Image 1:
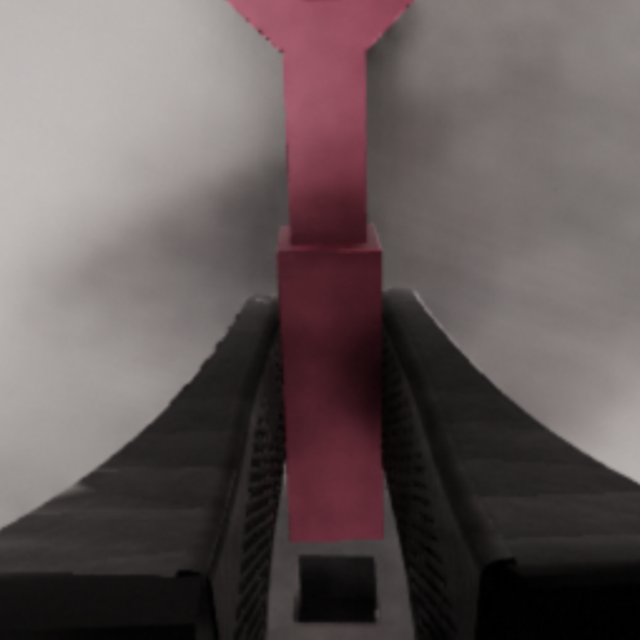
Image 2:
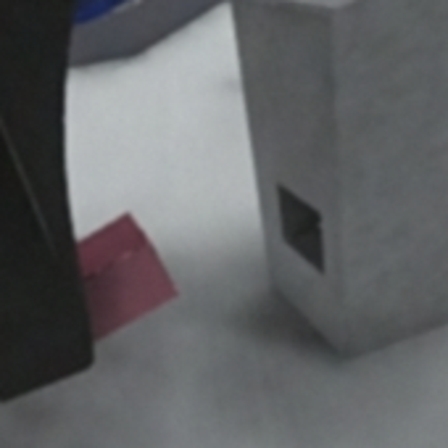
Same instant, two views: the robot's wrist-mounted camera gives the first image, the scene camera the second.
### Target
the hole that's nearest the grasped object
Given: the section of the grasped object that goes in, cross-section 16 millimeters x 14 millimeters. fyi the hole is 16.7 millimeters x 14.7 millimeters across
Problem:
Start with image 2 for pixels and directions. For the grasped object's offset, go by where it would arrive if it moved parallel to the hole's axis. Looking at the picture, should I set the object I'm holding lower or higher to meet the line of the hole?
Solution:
lower
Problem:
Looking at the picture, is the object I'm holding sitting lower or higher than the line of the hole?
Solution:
higher
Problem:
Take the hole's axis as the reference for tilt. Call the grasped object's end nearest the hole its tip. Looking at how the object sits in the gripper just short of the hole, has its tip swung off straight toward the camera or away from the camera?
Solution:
Its tip has swung 5.3° toward the camera.
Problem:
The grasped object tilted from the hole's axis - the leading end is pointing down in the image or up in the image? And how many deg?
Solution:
up, 8.3°
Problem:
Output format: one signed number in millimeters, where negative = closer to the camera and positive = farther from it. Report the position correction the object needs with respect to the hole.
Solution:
3.7
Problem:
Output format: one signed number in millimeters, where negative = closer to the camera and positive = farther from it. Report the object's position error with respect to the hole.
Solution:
-3.7
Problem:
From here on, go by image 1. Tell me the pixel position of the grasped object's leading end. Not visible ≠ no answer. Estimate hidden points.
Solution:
(335, 513)
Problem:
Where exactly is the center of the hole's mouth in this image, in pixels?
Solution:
(335, 587)
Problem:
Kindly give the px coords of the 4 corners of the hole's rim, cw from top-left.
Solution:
(297, 555), (375, 556), (377, 623), (292, 622)
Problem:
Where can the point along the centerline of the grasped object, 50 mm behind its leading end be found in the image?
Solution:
(328, 248)
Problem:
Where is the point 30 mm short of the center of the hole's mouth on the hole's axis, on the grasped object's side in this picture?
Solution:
(332, 479)
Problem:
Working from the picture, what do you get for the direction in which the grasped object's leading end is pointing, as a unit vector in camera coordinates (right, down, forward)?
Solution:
[0.03, 0.97, 0.24]
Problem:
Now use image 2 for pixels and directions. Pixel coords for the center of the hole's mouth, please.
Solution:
(300, 228)
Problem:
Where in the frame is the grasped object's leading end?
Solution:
(153, 252)
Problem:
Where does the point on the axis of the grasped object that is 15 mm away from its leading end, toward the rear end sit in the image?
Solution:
(88, 289)
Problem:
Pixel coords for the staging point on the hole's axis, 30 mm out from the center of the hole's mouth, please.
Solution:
(161, 283)
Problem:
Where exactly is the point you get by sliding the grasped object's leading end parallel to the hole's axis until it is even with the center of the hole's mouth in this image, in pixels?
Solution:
(295, 194)
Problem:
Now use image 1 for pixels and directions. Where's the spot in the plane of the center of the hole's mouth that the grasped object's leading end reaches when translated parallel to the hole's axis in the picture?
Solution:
(338, 623)
